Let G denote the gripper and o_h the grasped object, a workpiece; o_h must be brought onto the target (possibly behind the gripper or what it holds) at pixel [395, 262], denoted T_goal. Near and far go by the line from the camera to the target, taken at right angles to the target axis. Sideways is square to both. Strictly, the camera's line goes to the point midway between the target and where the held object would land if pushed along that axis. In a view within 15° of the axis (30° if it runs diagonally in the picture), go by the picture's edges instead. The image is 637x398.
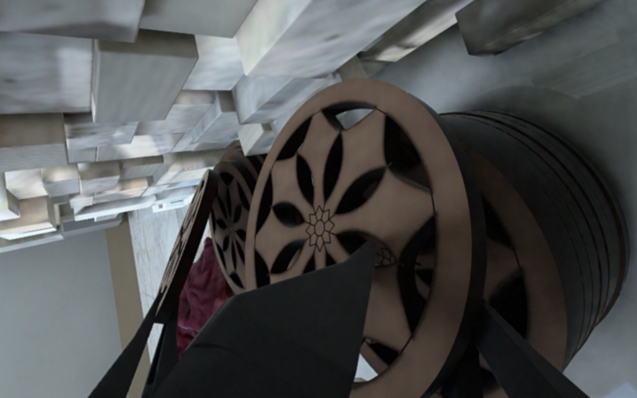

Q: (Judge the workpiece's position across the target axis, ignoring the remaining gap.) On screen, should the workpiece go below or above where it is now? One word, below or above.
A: below

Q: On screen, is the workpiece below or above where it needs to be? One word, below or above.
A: above

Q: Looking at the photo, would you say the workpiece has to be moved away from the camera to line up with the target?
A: No

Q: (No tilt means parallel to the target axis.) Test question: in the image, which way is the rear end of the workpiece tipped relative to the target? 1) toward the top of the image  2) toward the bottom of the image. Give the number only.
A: 1

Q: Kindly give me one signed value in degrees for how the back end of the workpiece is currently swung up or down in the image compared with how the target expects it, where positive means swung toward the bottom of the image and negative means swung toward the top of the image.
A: -16°

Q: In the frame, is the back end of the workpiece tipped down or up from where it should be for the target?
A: up

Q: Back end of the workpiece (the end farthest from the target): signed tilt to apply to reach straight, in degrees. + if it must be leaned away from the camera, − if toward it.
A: 9°

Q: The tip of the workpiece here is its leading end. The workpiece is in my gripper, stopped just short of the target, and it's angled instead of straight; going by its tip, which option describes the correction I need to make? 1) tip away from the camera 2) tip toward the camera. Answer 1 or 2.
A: 2

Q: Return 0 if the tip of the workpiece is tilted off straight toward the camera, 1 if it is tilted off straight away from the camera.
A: 1
